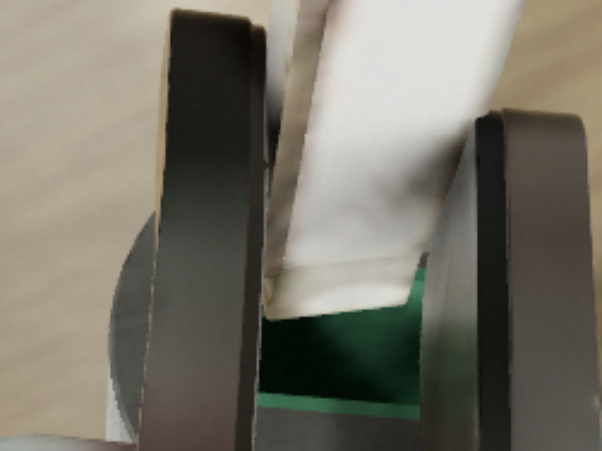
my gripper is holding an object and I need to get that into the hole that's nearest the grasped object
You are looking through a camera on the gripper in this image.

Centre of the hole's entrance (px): [355, 337]
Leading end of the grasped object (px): [332, 288]
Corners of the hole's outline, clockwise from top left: [250, 259], [472, 288], [463, 417], [234, 389]
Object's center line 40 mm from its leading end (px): [388, 48]
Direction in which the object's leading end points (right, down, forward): [-0.13, 0.45, 0.88]
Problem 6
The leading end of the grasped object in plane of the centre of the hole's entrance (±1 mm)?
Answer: No
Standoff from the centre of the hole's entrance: 7.5 mm
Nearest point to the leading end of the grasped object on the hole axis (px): [366, 303]
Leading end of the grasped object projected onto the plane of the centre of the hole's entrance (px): [323, 323]
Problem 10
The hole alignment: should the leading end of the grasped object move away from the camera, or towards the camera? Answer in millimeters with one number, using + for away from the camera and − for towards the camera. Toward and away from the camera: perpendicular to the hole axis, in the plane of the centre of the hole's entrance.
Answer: -0.5
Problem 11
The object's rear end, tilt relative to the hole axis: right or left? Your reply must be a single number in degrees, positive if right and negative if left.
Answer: 0
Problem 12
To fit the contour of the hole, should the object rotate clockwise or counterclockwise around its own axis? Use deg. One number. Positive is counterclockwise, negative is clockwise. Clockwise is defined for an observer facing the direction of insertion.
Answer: -15
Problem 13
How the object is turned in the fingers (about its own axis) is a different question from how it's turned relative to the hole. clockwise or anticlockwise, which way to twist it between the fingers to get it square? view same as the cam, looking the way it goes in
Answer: clockwise
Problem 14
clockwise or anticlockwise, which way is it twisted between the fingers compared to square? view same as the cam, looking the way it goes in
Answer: anticlockwise
